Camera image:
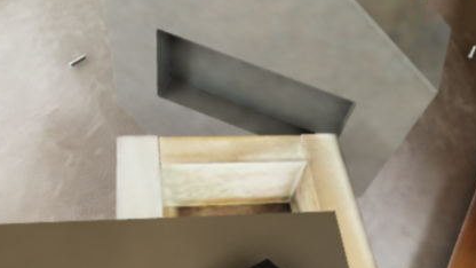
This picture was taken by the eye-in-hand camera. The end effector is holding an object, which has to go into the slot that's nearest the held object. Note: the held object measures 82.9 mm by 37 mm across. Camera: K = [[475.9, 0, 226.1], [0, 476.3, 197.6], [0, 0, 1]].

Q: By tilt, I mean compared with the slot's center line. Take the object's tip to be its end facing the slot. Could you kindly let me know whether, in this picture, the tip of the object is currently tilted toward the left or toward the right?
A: The tip is tilted toward the left.
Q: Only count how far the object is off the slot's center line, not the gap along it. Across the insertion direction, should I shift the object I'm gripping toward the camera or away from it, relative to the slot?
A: I should shift it away from the camera.
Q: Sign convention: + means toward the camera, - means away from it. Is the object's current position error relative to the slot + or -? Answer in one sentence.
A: The error is +.
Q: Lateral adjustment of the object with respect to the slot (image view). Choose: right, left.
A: Left
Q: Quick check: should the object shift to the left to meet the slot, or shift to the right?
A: It should shift to the left.
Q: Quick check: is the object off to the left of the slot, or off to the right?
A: It's off to the right.
